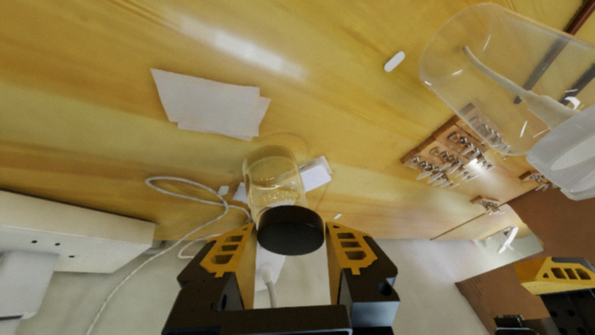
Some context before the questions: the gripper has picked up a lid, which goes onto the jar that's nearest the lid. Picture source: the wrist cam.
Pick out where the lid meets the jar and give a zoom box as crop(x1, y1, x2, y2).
crop(220, 160, 340, 280)
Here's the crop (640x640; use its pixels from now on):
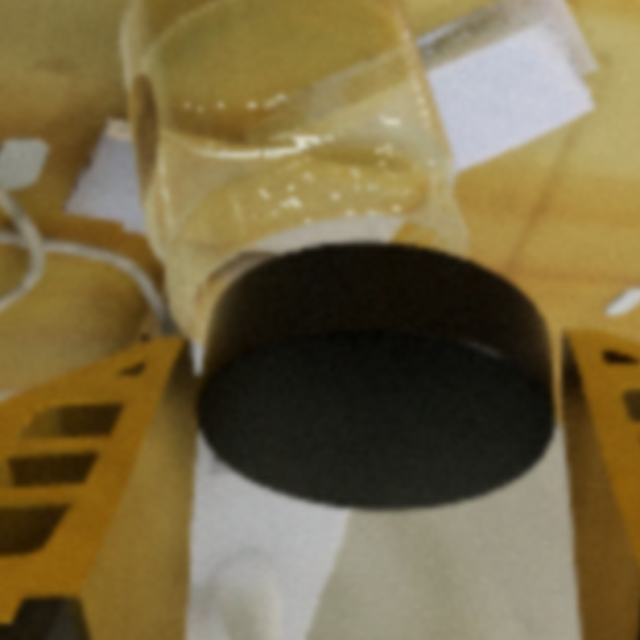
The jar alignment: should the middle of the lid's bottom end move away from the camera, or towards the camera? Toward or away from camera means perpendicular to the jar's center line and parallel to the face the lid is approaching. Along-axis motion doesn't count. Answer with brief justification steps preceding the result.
Leading end at (379, 341), jar at (325, 290)
Gap along the axis ≈ 11.6 mm
Pushed straight on, it lands at (360, 270)
Its miss has a component of 10.1 px towards the camera
Scale that way ≈ 3.05 px/mm
Offset = 10.1 / 3.05 = 3.3 mm
Answer: Away
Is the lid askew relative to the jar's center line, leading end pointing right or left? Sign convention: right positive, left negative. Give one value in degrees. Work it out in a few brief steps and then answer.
Leading end at (379, 341)
10 mm back along its center line: (376, 406)
If it were straight, that would be at (396, 408)
The difference has a component of 18.8 px left
At about 7.34 px/mm, that's 18.8 / 7.34 = 2.6 mm
Its back end leans asin(2.6 / 10) = 15° that way, so its leading end points right
Answer: 15
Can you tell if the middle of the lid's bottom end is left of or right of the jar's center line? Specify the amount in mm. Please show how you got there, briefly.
Leading end at (379, 341), jar at (325, 290)
Gap along the axis ≈ 11.6 mm
Pushed straight on, it lands at (360, 270)
Its miss has a component of 39.5 px right
Scale that way ≈ 6.74 px/mm
Offset = 39.5 / 6.74 = 5.9 mm
Answer: 5.9 mm right
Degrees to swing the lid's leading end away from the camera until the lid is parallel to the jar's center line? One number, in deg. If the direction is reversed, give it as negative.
-9
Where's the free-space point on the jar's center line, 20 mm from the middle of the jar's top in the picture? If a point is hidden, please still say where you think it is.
(354, 417)
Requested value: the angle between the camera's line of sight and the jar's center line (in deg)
64
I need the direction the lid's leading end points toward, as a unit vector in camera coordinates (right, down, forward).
[0.02, -0.70, 0.72]
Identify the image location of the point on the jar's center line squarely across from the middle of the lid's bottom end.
(341, 361)
